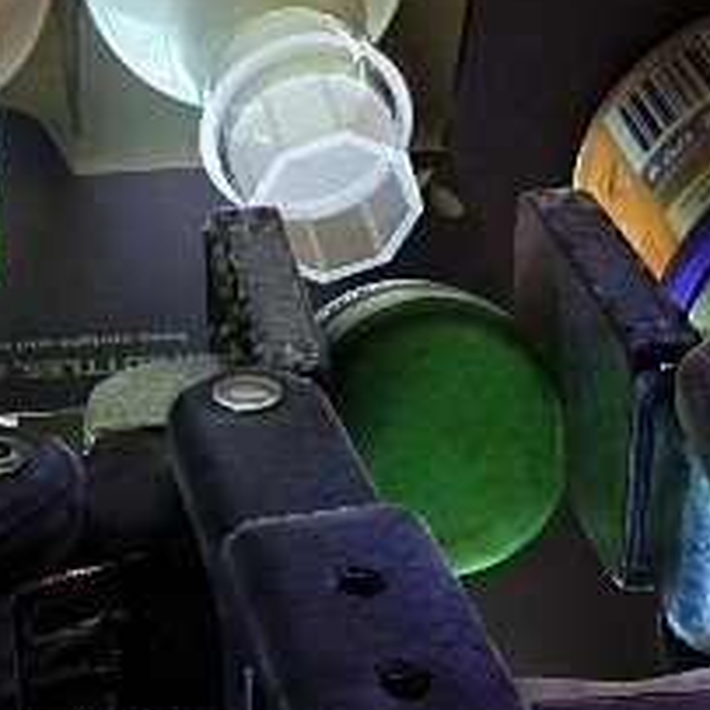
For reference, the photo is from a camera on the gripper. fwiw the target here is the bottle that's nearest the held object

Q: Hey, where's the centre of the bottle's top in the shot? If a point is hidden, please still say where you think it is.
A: (334, 208)
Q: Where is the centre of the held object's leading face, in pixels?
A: (403, 412)
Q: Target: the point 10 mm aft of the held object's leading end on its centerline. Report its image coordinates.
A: (422, 427)
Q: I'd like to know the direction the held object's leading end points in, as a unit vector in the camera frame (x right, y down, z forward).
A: [-0.07, -0.02, 1.00]
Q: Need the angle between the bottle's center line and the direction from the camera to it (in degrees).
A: 36
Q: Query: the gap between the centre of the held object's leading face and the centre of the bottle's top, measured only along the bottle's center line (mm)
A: 36.4
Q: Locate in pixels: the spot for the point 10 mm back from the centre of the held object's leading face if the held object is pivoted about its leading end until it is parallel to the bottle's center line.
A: (427, 481)
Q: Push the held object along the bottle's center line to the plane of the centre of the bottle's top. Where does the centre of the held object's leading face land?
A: (331, 206)
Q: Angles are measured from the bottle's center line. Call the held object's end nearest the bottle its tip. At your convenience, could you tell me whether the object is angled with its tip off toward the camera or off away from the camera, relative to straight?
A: Away
